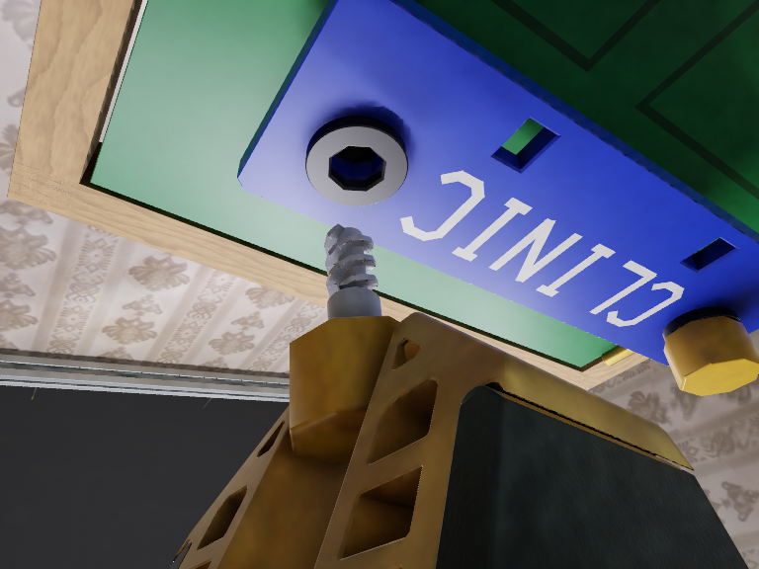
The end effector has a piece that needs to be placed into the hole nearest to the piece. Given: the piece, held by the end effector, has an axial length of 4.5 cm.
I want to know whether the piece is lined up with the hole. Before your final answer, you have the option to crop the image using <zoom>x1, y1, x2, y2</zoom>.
<zoom>240, 90, 560, 410</zoom>
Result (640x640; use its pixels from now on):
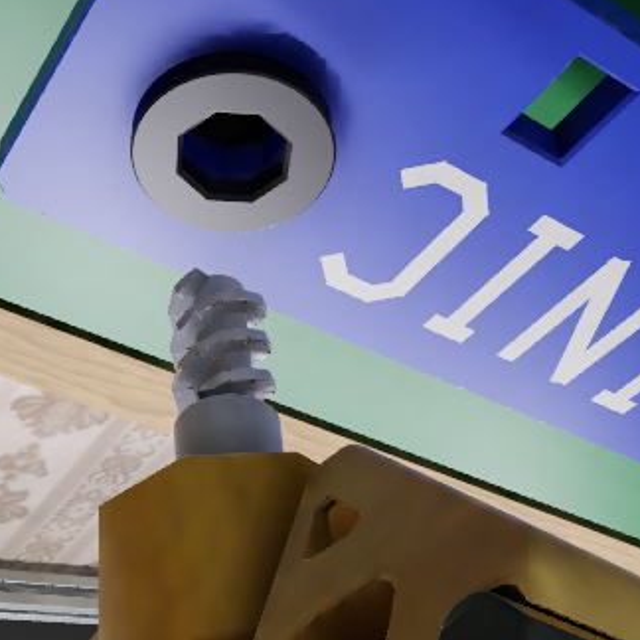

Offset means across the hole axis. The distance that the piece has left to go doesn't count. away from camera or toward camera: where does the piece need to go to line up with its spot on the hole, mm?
toward camera, 2 mm

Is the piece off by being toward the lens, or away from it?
Away from the lens, 2 mm.

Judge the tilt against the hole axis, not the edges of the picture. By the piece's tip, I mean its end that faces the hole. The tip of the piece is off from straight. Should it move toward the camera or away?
away

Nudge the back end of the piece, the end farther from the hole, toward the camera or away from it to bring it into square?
Toward the camera

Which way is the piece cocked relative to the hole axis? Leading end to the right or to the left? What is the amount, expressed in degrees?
Left, 3°

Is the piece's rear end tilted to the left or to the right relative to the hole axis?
Right
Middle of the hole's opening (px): (233, 158)
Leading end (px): (216, 291)
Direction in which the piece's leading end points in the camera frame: [-0.09, -0.80, 0.59]
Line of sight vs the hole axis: 39°
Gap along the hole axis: 20 mm
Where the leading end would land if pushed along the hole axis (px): (216, 171)
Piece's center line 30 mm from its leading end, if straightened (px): (216, 534)
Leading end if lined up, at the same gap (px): (235, 279)
